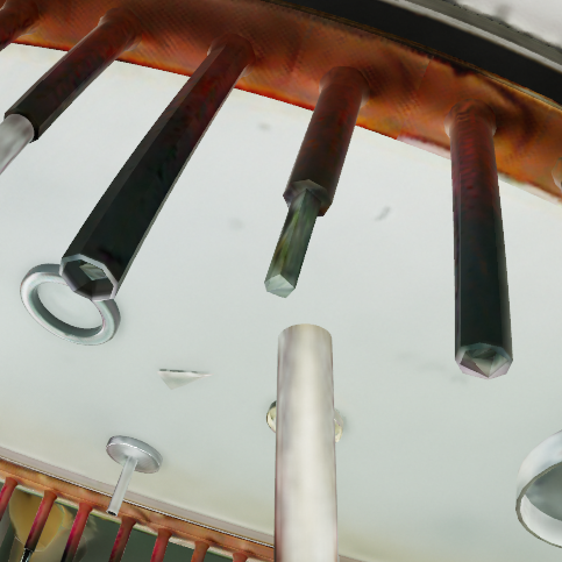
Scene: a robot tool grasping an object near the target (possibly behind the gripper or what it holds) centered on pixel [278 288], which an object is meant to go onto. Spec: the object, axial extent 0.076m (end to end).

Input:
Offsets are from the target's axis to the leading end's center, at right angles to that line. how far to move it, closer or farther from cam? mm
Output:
farther, 16.0 mm
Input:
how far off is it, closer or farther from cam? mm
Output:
closer, 16.0 mm
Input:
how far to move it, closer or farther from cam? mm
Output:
farther, 16.0 mm
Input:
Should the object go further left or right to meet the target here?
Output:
left
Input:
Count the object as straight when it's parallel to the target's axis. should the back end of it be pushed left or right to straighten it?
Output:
left
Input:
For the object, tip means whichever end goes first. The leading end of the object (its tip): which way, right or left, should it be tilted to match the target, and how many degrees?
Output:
Right, 13.2°
